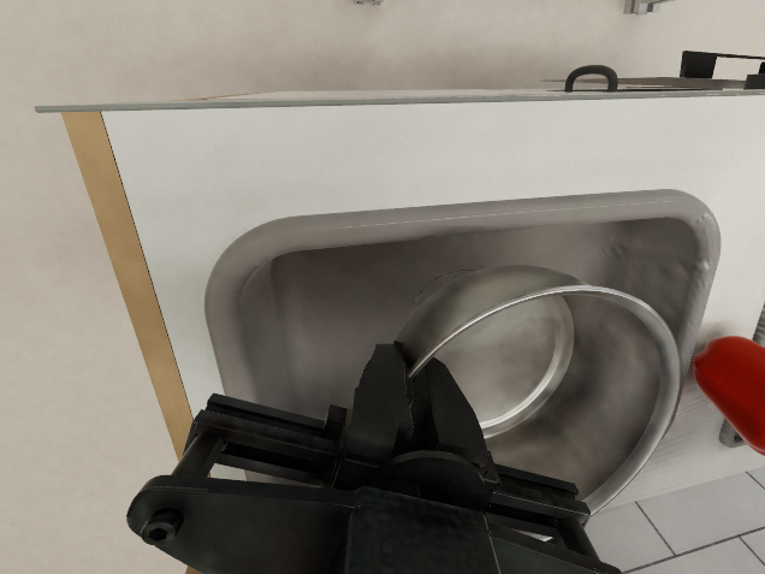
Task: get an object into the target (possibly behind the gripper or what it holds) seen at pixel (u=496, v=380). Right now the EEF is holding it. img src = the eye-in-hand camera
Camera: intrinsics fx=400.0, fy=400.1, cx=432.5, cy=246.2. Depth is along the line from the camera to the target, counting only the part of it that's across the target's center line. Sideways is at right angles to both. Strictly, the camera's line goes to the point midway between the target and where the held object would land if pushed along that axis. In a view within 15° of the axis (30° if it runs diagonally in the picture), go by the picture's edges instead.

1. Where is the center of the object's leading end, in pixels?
(483, 355)

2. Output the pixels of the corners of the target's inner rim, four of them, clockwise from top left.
(214, 254), (723, 207), (656, 452), (281, 543)

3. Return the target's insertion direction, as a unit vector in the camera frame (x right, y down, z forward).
[-0.24, -0.36, 0.90]

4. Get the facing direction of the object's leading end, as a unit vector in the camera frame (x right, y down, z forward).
[-0.29, -0.31, 0.91]

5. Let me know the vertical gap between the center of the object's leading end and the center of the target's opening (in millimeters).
6.4 mm

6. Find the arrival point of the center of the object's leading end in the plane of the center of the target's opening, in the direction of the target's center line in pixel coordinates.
(479, 347)

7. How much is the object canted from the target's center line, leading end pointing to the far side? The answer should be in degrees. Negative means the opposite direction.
1

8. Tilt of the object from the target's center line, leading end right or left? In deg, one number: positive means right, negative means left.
-4

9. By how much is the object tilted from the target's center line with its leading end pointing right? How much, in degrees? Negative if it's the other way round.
-4

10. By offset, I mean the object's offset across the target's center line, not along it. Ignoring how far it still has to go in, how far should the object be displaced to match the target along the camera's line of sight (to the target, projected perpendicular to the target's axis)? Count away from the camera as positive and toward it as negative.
+23.8 mm

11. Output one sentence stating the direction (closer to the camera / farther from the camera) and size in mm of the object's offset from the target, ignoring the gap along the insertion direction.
The object is 23.8 mm closer to the camera.

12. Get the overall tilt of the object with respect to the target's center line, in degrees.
4°
